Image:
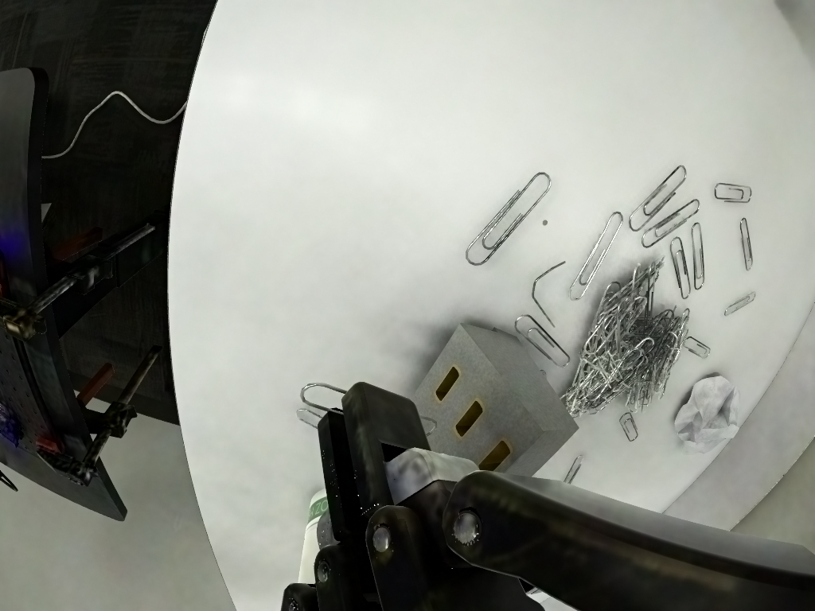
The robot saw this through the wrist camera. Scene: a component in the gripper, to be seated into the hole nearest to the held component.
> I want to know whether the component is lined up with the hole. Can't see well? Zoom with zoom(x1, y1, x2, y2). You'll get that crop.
zoom(410, 380, 510, 480)
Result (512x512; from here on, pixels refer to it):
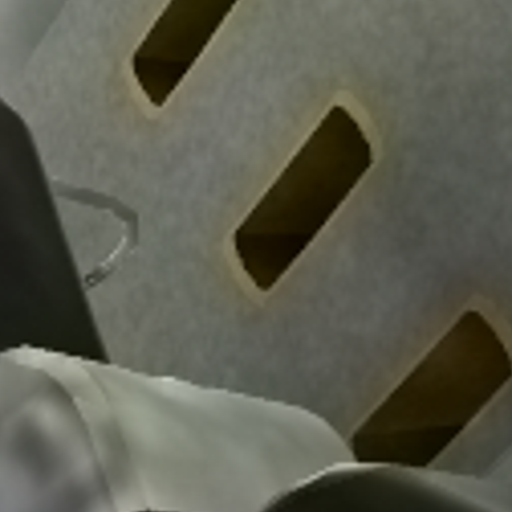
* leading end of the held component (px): [121, 264]
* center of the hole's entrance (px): [300, 200]
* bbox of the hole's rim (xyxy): [228, 97, 379, 299]
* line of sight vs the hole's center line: 45.5°
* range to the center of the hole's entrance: 13.1 cm
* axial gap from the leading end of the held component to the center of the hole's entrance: 16 mm
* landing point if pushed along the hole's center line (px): [294, 265]
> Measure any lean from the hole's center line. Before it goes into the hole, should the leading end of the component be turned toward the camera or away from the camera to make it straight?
toward
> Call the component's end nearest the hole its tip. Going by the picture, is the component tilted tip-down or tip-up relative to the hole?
tip-down
